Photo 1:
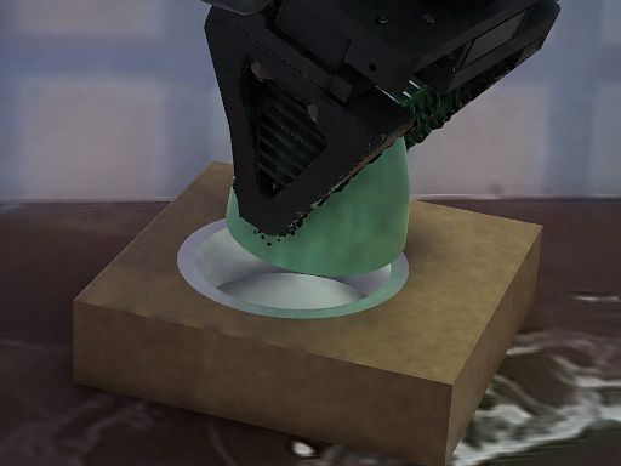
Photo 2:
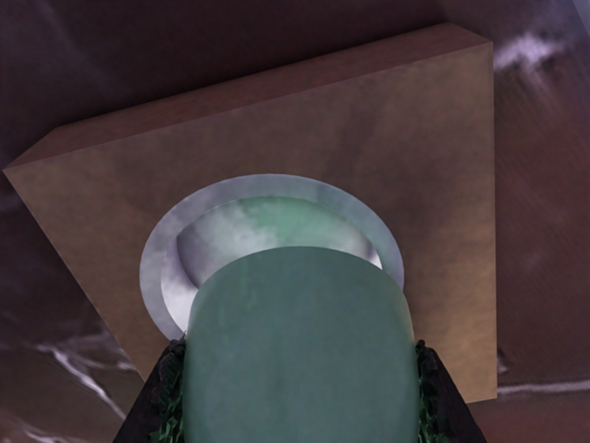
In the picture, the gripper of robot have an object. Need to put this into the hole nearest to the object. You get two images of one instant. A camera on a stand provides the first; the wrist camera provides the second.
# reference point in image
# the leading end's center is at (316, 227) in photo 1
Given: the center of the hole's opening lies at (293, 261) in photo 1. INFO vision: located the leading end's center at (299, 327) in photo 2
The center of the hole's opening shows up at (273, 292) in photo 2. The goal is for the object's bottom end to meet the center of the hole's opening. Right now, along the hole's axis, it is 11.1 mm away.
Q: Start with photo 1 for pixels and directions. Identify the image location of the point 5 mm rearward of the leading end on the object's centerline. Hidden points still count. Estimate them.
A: (317, 214)
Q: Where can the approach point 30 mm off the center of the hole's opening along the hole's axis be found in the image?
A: (297, 180)
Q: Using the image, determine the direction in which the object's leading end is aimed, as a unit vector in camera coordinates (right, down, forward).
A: [-0.13, 0.85, 0.51]
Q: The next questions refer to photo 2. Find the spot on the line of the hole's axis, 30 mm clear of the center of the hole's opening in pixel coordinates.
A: (270, 375)
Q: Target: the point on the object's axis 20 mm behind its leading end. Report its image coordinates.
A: (300, 393)
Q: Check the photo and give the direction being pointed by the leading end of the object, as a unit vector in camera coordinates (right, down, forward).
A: [0.00, -0.61, 0.79]
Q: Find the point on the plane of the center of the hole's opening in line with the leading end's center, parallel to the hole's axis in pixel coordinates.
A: (298, 300)
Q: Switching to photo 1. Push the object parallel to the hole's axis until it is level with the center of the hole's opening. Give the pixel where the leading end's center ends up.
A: (314, 256)
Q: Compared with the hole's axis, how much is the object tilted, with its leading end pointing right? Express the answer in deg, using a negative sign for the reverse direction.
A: -4.4
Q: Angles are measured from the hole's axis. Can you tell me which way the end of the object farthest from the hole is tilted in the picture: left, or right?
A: Right
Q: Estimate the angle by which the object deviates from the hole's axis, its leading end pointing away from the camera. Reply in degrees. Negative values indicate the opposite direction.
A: 4.0
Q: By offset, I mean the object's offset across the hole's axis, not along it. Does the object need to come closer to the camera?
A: Yes.
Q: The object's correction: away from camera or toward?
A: Toward the camera.
